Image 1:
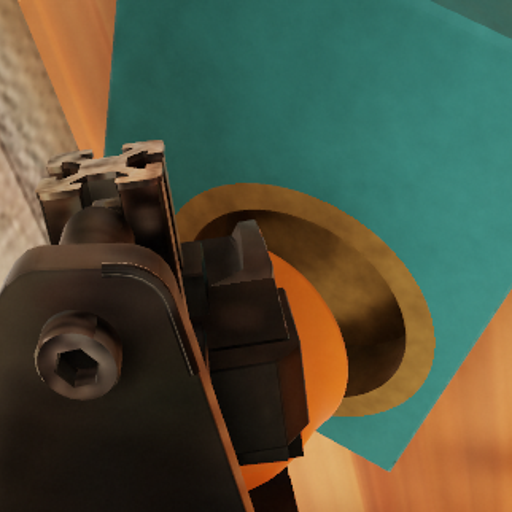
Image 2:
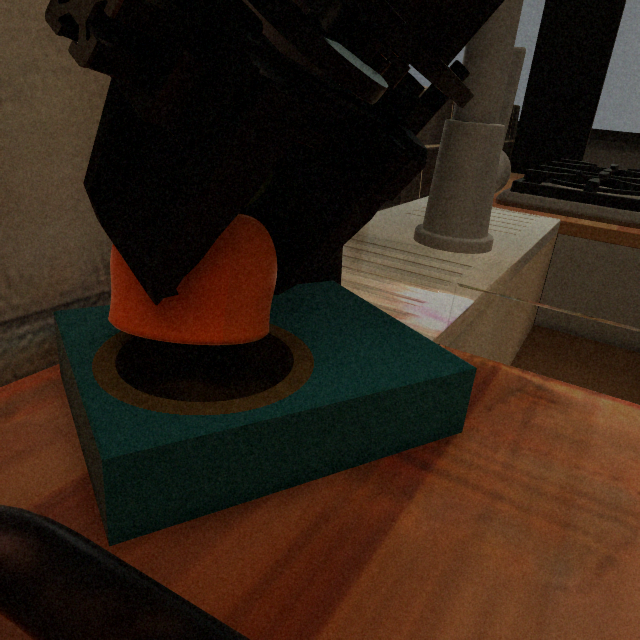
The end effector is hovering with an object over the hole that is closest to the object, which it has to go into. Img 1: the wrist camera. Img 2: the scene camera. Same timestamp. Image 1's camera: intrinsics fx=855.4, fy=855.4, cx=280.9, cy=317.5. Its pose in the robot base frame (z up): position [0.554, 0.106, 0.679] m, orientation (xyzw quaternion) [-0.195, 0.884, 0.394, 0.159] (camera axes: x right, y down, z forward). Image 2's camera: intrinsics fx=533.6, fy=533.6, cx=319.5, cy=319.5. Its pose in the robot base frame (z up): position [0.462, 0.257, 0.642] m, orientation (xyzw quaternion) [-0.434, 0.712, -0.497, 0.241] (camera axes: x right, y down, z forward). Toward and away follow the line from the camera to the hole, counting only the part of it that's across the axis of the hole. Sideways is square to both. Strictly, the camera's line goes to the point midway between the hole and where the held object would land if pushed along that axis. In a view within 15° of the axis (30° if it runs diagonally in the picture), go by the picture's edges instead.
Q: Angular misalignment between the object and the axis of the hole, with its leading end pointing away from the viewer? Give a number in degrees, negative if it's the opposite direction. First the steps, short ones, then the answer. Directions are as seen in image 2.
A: If it were straight, the object would be seen about 66° from end-on
It's seen about 78° from end-on
Its tail end leans 78 - 66 = 12° away from the viewer, so its leading end points toward the viewer
So: -12
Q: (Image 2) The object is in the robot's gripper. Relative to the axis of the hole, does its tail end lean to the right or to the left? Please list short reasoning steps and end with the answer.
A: Leading end at (191, 326)
10 mm back along its center line: (195, 284)
If it were straight, that would be at (191, 286)
The difference has a component of 3.9 px to the right
At about 4.44 px/mm, that's 3.9 / 4.44 = 0.9 mm
Its tail end leans asin(0.9 / 10) = 5° that way, so its leading end points to the left
So: Right
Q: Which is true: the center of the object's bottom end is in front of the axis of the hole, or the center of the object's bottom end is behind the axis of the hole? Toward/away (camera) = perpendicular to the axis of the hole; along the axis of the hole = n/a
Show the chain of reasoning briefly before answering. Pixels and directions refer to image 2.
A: Image 2: leading end at (191, 326), hole at (207, 355)
Image 1: leading end at (255, 338), hole at (291, 310)
Let g be the gap along the axis, d the offset away from image 2's camera, and s the offset to the right in image 2
s ≈ -3.7 mm
In image 2 it looks 7.0 mm out along the axis: 0.89 g + 0.46 d + 0.01 s = 7.0
In image 1 it looks -2.5 mm across the axis (right is positive): -0.99 d + 0.17 s = -2.5
Solving: g = 6.9 mm, d = 1.9 mm
So: Behind
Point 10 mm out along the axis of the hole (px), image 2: (207, 317)
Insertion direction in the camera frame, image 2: [-0.09, 0.92, 0.39]
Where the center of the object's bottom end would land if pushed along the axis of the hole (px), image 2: (191, 352)
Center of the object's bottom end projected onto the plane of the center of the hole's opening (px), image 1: (273, 312)
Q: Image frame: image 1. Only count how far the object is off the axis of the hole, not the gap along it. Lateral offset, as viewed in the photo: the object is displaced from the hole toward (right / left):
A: Left
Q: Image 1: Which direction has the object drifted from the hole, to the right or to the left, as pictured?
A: It has drifted to the left.
